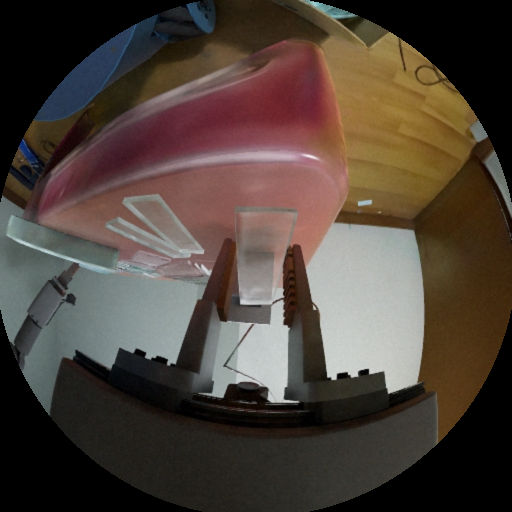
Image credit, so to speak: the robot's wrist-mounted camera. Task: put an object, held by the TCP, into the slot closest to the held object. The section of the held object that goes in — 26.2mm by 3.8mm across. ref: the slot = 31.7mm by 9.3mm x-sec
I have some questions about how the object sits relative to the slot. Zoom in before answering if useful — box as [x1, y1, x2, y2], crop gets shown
[120, 190, 330, 400]
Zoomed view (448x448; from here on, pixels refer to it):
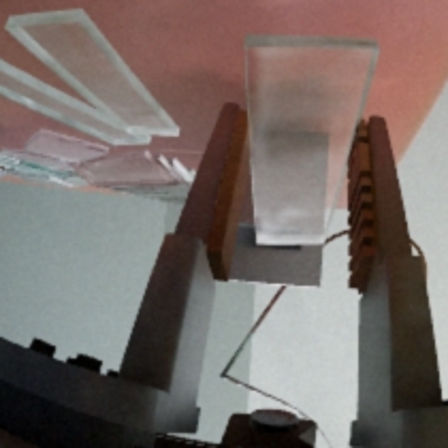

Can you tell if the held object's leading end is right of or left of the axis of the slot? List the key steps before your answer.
Leading end at (290, 239), slot at (262, 236)
Gap along the axis ≈ 3.2 mm
Pushed straight in, it lands at (290, 240)
Its miss has a component of 28.3 px right
Scale that way ≈ 2.52 px/mm
Offset = 28.3 / 2.52 = 11.2 mm
So: right

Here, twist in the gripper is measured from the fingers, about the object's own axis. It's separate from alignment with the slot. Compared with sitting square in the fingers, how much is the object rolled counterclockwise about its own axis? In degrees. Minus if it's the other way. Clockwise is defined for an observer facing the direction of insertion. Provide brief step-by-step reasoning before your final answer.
Across its leading end, its midline runs from (256, 239) to (323, 239)
Square in the fingers, that would run from (257, 236) to (323, 242)
So it's rolled about 6° counterclockwise
So: 6

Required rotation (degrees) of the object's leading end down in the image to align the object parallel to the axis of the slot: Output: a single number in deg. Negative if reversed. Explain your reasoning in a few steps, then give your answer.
Leading end at (290, 239)
50 mm back along its center line: (297, 167)
If it were straight, that would be at (287, 233)
The difference has a component of 68.1 px up in the image
At about 3.7 px/mm, that's 68.1 / 3.7 = 18.4 mm
Its back end leans asin(18.4 / 50) = 22° that way, so its leading end points down in the image
So: -22

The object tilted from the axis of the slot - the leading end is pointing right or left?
left

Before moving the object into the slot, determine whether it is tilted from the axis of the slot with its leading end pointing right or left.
left

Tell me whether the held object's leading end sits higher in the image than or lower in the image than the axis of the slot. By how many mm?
lower, 1.6 mm

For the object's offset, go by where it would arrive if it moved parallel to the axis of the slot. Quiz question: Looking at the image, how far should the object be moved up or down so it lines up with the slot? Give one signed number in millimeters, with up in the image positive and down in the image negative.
+1.6 mm

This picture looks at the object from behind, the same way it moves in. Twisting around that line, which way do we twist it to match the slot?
Clockwise.

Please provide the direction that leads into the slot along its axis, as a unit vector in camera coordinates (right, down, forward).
[0.02, 0.29, 0.96]

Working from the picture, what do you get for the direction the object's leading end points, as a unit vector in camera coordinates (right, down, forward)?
[-0.04, 0.62, 0.78]

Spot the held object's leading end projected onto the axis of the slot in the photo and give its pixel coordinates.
(261, 235)

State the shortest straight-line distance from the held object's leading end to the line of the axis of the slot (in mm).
11.3 mm
